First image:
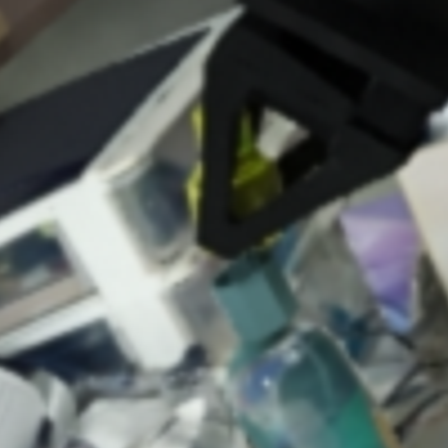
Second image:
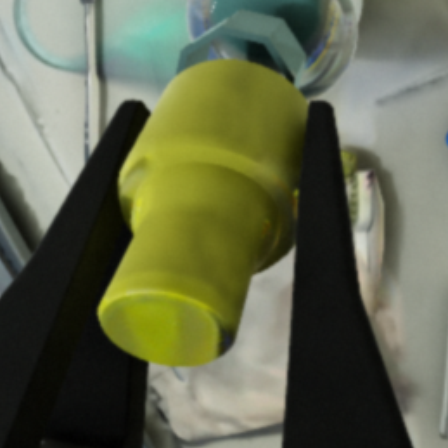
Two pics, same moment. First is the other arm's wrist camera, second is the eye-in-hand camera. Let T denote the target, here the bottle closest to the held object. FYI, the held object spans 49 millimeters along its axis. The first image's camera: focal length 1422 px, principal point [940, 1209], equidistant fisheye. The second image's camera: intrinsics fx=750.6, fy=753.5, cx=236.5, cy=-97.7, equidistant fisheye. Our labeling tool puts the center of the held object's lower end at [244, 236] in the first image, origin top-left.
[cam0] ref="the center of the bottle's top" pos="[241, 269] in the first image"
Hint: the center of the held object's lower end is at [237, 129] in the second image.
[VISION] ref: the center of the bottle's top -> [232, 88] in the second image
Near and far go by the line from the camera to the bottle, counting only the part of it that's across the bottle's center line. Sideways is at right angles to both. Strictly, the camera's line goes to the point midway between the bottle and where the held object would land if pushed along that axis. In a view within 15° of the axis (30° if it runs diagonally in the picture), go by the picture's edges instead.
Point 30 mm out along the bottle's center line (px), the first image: [203, 197]
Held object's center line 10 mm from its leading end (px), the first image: [239, 210]
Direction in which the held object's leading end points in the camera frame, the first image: [-0.14, 0.38, 0.91]
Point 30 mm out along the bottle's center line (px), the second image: [193, 136]
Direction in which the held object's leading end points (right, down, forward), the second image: [0.18, -0.26, 0.95]
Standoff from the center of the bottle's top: 10.2 mm
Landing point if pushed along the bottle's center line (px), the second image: [247, 113]
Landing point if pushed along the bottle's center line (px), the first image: [256, 260]

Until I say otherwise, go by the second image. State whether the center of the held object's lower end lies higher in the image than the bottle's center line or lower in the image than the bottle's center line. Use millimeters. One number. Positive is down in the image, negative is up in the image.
4.8

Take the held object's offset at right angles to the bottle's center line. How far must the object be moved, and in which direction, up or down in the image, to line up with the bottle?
4.8 mm up

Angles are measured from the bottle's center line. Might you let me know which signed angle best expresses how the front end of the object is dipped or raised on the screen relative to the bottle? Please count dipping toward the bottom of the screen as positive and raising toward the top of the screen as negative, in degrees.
-15.0°

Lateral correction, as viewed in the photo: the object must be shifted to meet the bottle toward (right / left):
Left

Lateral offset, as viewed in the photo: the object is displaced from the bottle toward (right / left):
Right

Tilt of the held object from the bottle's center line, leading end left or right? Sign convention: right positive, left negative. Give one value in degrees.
0.3

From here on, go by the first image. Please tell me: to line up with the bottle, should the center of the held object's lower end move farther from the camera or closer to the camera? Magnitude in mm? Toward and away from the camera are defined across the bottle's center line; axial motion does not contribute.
0.3 mm closer

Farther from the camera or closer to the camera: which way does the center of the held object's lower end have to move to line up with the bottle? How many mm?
0.3 mm closer
